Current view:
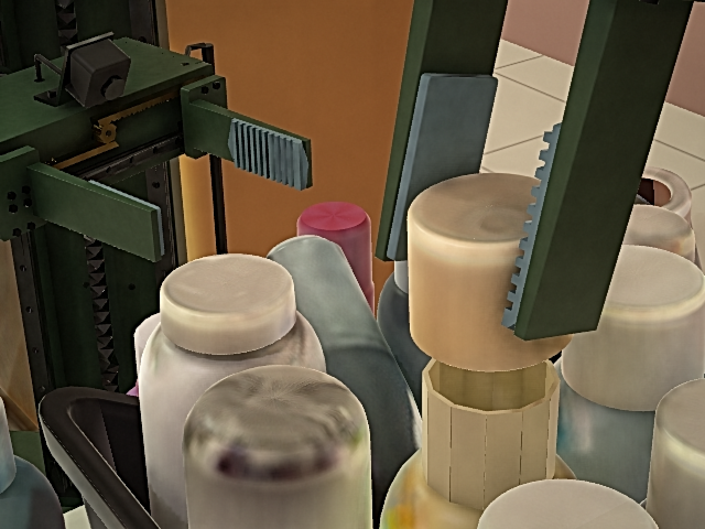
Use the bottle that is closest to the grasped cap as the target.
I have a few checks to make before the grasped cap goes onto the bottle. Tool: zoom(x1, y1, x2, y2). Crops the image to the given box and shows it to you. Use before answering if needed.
zoom(340, 150, 680, 490)
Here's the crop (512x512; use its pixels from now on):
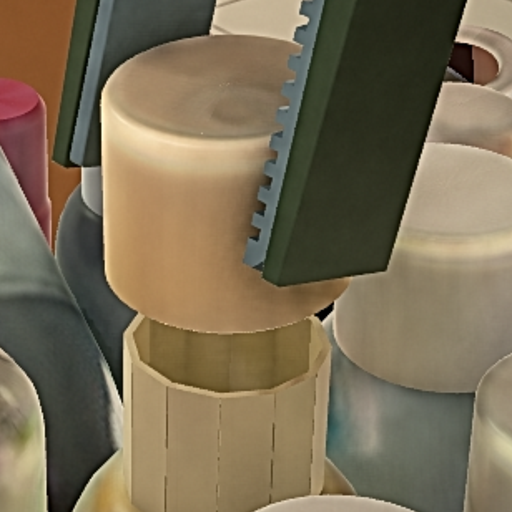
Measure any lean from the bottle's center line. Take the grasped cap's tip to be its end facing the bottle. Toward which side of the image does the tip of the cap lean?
Right
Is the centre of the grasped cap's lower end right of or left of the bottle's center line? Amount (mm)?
0.1 mm left
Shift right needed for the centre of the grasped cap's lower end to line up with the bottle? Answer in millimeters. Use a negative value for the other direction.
0.1
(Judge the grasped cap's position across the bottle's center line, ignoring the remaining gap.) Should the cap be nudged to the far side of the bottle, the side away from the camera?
Yes
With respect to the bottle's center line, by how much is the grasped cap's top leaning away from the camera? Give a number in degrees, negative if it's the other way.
-2
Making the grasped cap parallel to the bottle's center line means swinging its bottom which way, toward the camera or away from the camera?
Toward
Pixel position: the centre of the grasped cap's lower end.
(229, 265)
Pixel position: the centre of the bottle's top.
(227, 339)
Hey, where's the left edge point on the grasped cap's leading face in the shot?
(104, 265)
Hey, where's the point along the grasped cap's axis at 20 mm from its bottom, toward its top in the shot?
(226, 156)
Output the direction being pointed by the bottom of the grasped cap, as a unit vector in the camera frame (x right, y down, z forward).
[0.07, 0.87, 0.49]
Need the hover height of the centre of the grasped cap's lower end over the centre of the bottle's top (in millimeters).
16.2
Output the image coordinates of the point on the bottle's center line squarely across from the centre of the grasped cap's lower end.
(230, 254)
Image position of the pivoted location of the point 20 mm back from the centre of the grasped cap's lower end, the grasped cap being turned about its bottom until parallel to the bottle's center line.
(232, 154)
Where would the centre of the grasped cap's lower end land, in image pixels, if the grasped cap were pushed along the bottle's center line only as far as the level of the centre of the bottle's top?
(226, 350)
